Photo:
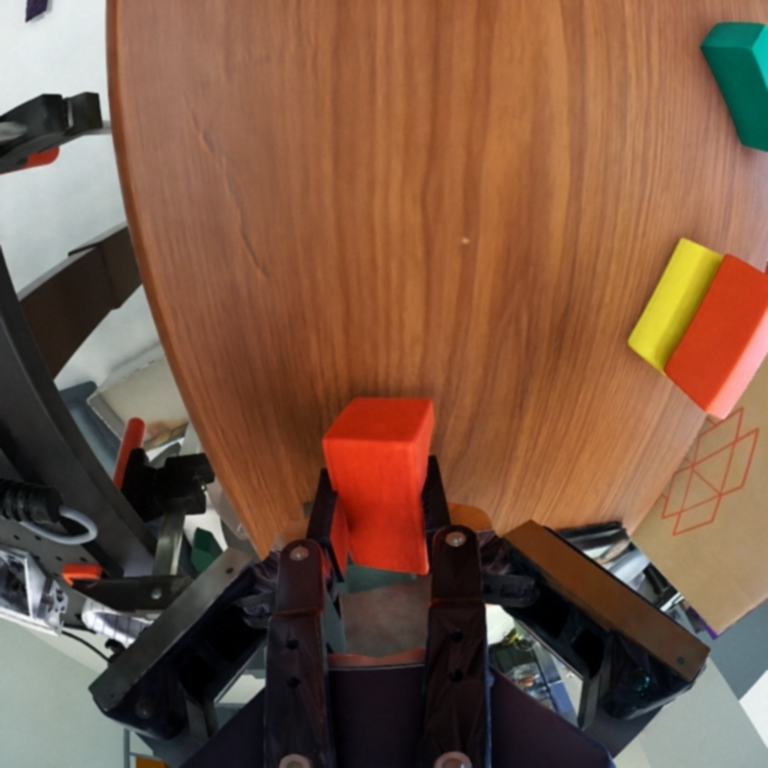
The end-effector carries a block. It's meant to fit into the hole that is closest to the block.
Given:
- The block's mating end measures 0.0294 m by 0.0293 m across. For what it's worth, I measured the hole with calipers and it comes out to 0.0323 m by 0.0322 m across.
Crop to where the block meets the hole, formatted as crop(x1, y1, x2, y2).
crop(240, 350, 550, 660)
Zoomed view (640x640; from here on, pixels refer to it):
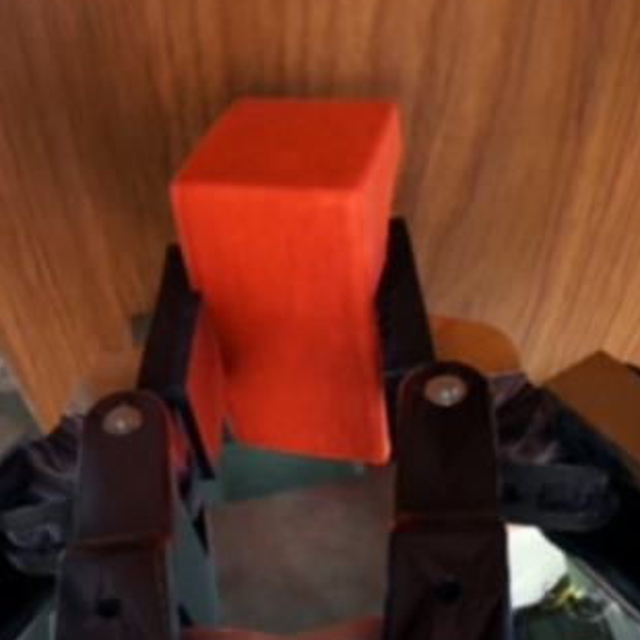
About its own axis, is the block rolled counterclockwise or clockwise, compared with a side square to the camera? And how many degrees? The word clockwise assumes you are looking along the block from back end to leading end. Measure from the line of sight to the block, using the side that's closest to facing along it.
clockwise, 21 degrees
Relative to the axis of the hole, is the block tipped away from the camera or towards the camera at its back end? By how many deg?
away, 13 degrees
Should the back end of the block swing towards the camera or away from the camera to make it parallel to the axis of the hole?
towards
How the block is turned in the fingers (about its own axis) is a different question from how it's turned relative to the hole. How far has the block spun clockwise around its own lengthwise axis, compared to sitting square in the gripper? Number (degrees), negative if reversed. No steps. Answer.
+17
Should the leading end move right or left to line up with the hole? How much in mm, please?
left, 12.1 mm
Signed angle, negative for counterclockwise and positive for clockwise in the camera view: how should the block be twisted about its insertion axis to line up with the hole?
-27°
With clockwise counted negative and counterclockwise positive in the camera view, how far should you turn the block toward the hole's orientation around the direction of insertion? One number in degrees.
+27°
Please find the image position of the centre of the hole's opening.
(270, 422)
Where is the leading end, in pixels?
(328, 401)
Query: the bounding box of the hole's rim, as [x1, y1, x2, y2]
[184, 343, 367, 506]
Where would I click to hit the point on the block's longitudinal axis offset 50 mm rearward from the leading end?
(296, 190)
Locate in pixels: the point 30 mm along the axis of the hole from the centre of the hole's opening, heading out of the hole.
(248, 343)
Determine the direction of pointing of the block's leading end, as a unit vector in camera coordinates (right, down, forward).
[0.12, 0.91, 0.40]
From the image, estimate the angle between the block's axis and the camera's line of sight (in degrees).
42 degrees
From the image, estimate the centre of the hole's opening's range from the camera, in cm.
16.4 cm
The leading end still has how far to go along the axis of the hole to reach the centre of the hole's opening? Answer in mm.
7.4 mm
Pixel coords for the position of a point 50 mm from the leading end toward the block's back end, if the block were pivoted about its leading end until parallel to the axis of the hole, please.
(303, 236)
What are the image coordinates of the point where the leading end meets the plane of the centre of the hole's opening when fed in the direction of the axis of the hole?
(331, 418)
